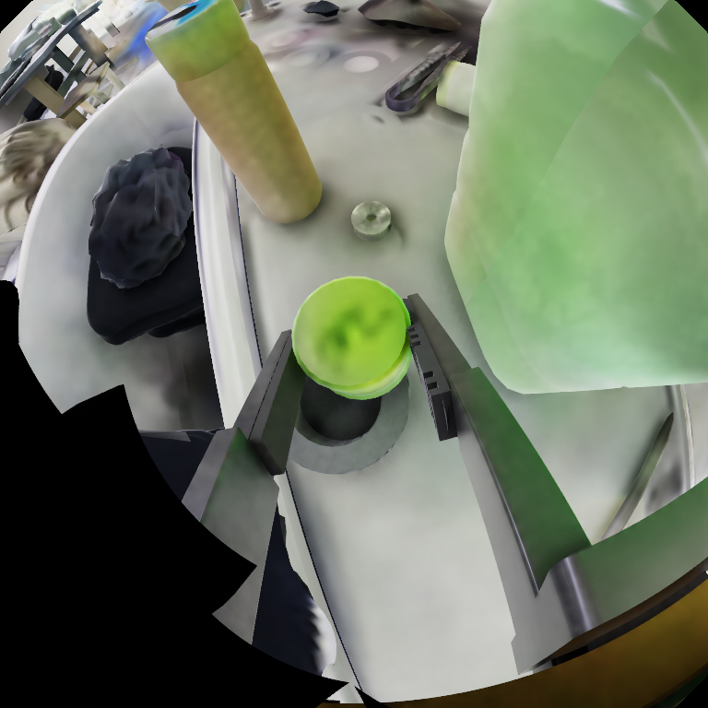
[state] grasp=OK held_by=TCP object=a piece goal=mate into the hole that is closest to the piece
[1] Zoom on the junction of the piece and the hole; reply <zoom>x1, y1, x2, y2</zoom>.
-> <zoom>130, 220, 480, 570</zoom>
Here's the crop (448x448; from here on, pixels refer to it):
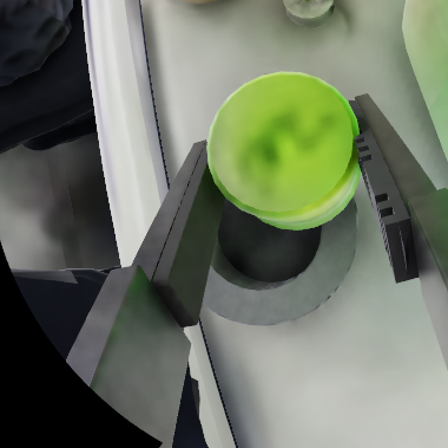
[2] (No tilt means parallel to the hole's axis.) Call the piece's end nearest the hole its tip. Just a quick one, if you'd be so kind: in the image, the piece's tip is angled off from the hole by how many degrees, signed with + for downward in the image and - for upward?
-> +3.0°
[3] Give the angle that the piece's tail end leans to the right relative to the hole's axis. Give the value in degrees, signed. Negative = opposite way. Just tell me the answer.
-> -3.1
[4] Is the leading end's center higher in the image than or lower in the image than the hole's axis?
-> Higher
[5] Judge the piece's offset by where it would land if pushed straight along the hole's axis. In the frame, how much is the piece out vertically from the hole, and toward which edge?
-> 17.6 mm, toward the top edge
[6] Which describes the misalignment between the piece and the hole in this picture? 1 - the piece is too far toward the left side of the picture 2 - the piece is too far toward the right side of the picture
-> 2
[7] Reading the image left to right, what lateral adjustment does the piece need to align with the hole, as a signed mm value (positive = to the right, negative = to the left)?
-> -12.0 mm
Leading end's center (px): [296, 165]
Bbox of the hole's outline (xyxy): [197, 164, 321, 290]
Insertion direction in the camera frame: [0.14, 0.14, 0.98]
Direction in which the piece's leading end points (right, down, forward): [0.19, 0.19, 0.96]
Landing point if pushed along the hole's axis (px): [297, 167]
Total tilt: 4.3°
